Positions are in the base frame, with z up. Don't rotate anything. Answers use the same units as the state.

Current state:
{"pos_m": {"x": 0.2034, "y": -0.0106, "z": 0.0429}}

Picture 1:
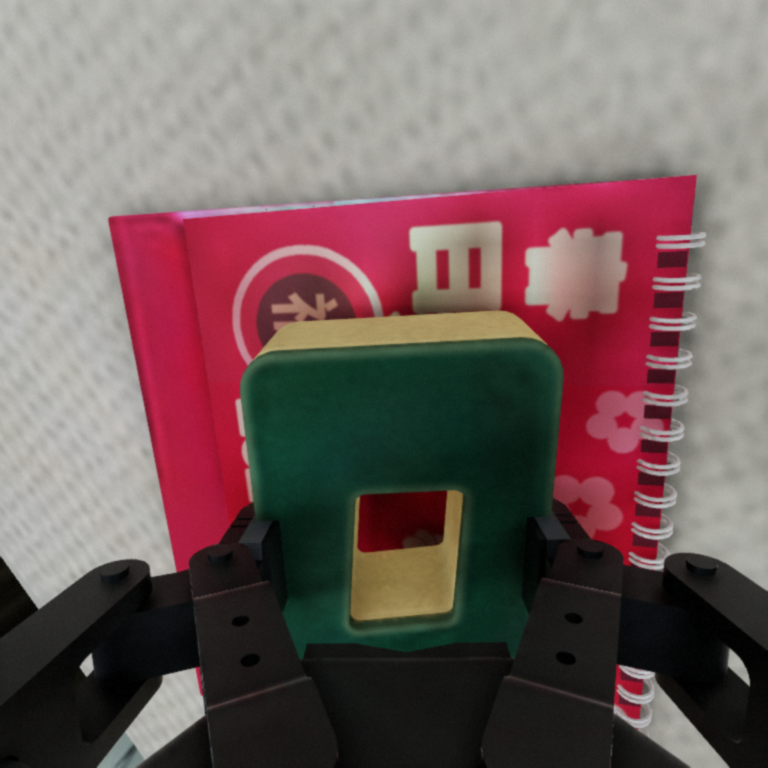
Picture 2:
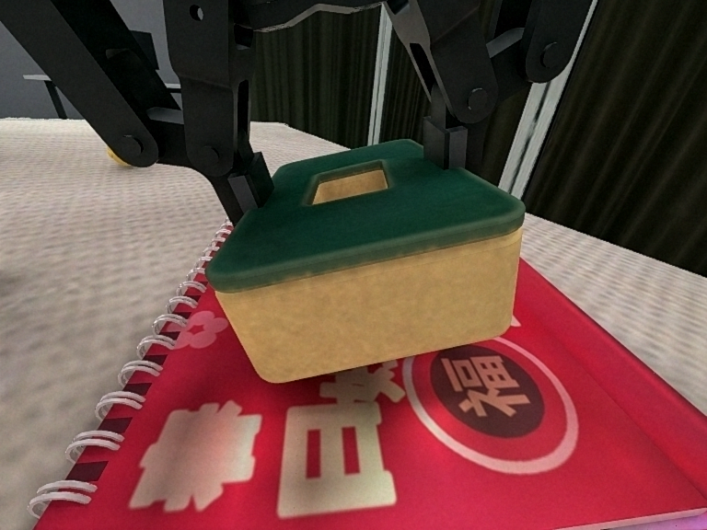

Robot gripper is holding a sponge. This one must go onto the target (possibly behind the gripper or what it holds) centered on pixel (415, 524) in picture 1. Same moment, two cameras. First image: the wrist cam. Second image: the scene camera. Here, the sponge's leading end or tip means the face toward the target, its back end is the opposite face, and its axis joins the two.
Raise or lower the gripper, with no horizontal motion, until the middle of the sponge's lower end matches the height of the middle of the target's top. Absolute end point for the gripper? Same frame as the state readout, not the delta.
{"x": 0.2034, "y": -0.0106, "z": 0.0239}

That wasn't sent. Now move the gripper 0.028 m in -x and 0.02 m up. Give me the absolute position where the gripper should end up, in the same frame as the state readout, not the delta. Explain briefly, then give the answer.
Now at {"x": 0.2034, "y": -0.0106, "z": 0.0429}
Move by {"x": -0.0280, "y": 0.0000, "z": 0.0200}
x: 0.2034 - 0.0280 = 0.1754
y: -0.0106 + 0.0000 = -0.0106
z: 0.0429 + 0.0200 = 0.0629
=> {"x": 0.1754, "y": -0.0106, "z": 0.0629}
